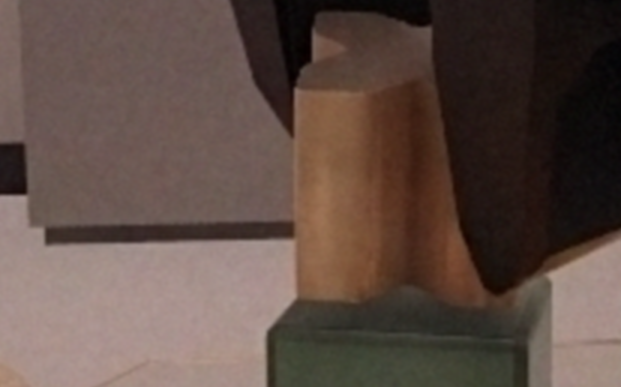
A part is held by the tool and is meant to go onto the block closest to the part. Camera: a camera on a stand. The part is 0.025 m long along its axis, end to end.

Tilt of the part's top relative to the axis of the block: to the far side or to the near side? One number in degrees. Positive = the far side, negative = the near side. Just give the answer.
-14

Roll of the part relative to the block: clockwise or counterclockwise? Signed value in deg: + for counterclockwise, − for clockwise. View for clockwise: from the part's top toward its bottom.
7

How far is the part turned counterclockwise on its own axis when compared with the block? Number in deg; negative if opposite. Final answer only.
7
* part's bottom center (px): (412, 253)
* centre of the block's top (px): (415, 297)
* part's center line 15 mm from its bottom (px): (415, 134)
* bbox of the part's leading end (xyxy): [294, 201, 521, 312]
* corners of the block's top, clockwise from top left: (320, 260), (553, 270), (528, 341), (262, 327)
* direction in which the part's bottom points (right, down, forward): [0.02, 0.92, 0.39]
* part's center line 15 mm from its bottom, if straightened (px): (411, 125)
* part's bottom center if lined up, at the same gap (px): (414, 253)
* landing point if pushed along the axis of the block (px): (412, 297)
